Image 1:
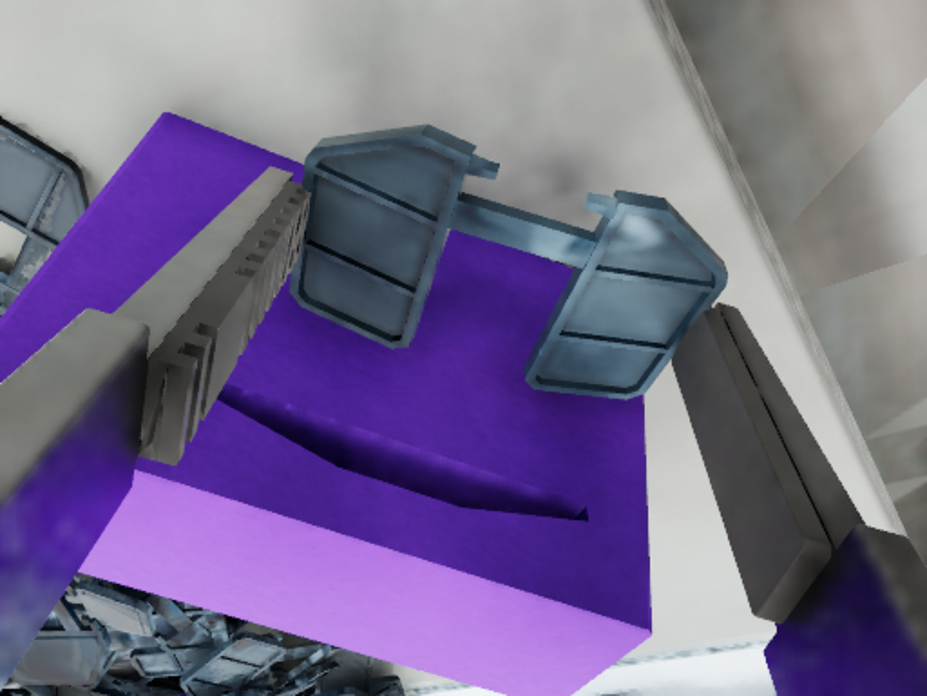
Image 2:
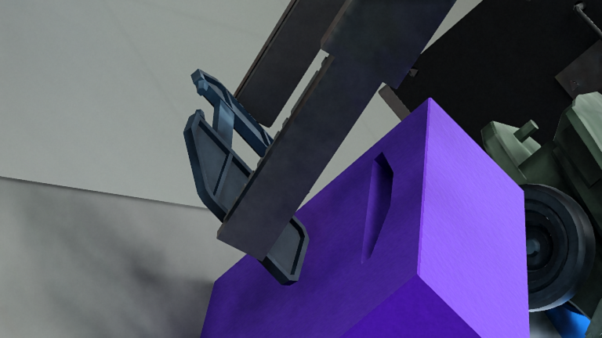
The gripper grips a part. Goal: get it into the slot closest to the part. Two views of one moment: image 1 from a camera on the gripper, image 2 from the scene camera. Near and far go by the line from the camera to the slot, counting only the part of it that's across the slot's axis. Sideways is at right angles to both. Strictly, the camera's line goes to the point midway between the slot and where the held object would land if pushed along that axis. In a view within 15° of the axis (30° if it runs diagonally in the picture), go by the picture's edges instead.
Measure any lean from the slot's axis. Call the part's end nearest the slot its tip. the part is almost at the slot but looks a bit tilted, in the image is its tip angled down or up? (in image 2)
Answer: its tip is angled down.

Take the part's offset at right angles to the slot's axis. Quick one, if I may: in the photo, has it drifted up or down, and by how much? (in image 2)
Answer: Down, 18.0 mm

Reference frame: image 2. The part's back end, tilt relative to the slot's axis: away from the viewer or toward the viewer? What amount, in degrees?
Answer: 7 degrees toward

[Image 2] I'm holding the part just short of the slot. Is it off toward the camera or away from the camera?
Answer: It's off away from the camera.
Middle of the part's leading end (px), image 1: [466, 356]
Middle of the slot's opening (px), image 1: [405, 465]
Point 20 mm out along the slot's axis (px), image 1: [446, 392]
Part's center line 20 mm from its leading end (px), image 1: [498, 280]
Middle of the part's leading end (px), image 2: [300, 221]
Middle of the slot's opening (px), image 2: [379, 199]
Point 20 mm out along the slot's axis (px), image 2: [324, 144]
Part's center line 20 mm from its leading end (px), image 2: [249, 167]
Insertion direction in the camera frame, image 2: [0.69, 0.68, 0.23]
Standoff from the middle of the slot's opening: 7.5 mm
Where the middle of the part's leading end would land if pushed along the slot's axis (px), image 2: [321, 241]
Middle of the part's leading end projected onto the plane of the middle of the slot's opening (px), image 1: [452, 381]
